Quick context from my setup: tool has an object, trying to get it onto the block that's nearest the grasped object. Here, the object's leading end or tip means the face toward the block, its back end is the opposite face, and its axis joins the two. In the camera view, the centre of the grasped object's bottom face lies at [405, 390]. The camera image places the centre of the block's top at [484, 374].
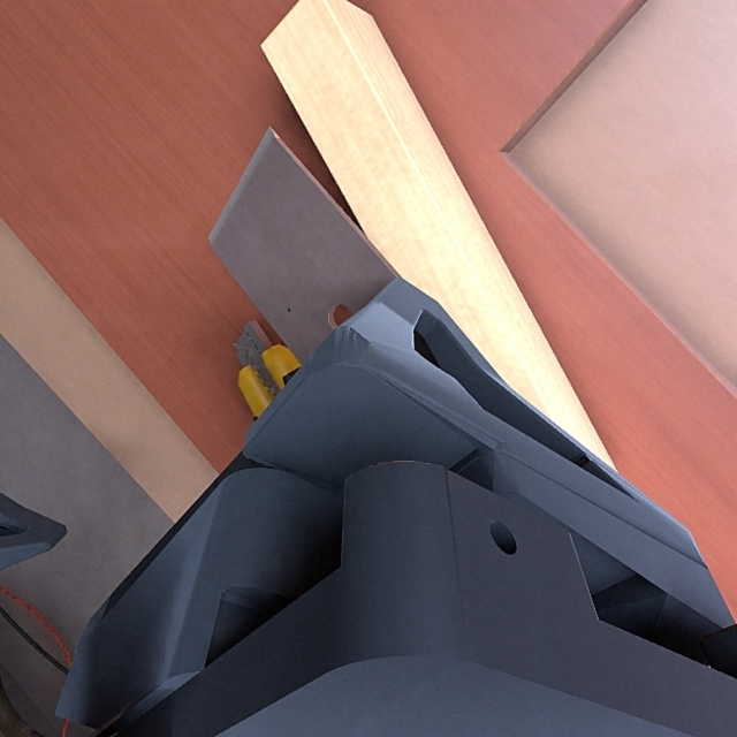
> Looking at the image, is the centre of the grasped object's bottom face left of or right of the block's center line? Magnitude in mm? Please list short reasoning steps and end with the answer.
Leading end at [405, 390], block at [484, 374]
Gap along the axis ≈ 36.3 mm
Pushed straight on, it lands at [447, 353]
Its miss has a component of 38.6 px left
Scale that way ≈ 2.94 px/mm
Offset = 38.6 / 2.94 = 13.1 mm
Answer: left, 13.1 mm

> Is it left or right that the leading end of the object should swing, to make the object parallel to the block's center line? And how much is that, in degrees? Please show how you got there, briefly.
Leading end at [405, 390]
10 mm back along its center line: [387, 399]
If it were straight, that would be at [390, 404]
The difference has a component of 3.4 px left
At about 3.54 px/mm, that's 3.4 / 3.54 = 1.0 mm
Its back end leans asin(1.0 / 10) = 6° that way, so its leading end points right
Answer: left, 6°

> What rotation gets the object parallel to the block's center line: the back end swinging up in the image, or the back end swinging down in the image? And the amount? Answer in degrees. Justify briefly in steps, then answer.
Leading end at [405, 390]
10 mm back along its center line: [387, 399]
If it were straight, that would be at [390, 404]
The difference has a component of 3.7 px up in the image
At about 3.47 px/mm, that's 3.7 / 3.47 = 1.1 mm
Its back end leans asin(1.1 / 10) = 6° that way, so its leading end points down in the image
Answer: down, 6°

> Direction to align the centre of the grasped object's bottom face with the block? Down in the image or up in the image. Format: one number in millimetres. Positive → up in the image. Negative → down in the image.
-5.5

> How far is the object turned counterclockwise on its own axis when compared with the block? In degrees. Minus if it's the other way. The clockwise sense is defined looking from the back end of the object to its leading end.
17

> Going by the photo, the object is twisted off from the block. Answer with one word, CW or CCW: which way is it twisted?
CCW
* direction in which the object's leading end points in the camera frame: [0.53, -0.20, 0.83]
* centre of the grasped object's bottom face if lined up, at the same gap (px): [449, 417]
